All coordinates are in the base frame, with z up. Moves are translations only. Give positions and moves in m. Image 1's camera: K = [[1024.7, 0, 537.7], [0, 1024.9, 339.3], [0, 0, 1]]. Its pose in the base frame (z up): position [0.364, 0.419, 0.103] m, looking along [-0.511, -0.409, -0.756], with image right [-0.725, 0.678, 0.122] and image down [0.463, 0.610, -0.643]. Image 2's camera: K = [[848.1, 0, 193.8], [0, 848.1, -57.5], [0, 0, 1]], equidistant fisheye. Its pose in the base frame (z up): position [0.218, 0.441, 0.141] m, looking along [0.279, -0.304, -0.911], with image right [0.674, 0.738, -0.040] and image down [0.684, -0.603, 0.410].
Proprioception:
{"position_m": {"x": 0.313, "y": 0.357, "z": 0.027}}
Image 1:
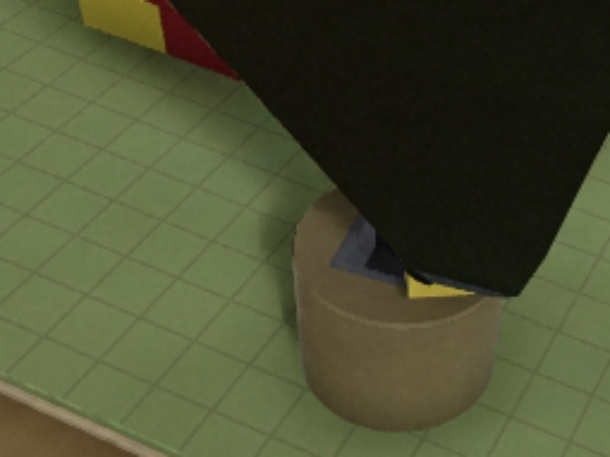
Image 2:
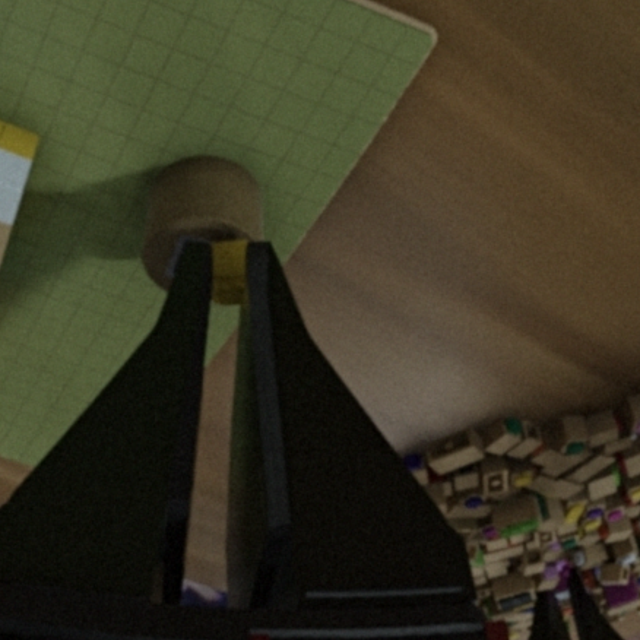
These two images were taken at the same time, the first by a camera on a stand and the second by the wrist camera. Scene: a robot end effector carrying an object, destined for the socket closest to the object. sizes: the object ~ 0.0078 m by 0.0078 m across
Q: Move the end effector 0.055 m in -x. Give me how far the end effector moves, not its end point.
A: {"x": -0.055, "y": 0.000, "z": 0.000}
